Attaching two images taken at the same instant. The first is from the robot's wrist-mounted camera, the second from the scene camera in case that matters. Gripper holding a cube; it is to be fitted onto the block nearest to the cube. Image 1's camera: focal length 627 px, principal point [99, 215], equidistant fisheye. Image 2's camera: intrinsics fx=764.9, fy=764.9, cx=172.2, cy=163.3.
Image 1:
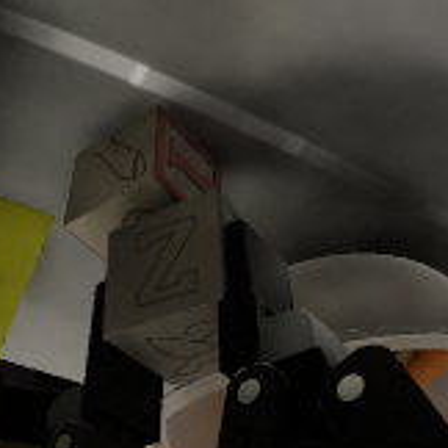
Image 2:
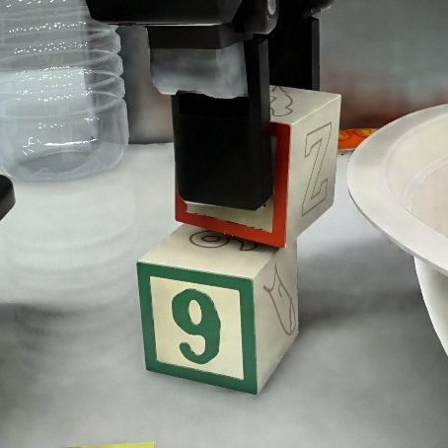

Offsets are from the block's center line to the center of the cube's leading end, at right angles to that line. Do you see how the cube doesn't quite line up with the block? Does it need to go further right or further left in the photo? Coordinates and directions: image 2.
It needs to go further left.

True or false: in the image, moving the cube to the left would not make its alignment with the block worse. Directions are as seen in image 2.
True

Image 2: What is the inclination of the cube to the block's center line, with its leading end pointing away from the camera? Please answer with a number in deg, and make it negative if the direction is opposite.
2.5

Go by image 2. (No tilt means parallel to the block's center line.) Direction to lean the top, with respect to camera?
Away from the camera.

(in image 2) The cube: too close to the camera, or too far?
Too far

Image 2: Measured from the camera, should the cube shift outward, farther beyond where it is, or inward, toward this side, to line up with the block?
Inward

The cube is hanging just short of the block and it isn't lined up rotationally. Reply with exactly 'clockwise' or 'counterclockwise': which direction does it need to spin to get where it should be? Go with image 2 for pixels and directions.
counterclockwise

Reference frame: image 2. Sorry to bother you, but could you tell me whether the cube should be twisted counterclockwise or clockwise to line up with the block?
Counterclockwise

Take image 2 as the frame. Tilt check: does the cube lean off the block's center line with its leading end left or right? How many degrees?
4.0° left

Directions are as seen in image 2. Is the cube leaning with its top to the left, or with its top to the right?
Top to the right
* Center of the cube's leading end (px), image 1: [192, 242]
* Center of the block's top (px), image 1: [143, 235]
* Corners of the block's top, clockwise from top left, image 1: [61, 226], [155, 175], [225, 244], [133, 285]
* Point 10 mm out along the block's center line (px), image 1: [141, 265]
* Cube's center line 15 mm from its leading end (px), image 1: [194, 292]
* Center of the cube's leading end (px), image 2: [256, 213]
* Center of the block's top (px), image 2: [218, 244]
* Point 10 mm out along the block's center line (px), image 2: [216, 205]
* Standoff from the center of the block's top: 4 mm
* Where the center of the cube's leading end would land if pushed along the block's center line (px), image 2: [256, 229]
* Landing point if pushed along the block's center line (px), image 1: [192, 229]

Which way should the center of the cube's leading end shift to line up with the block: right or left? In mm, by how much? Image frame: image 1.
13 mm left

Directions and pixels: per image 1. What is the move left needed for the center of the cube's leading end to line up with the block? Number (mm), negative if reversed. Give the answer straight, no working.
13
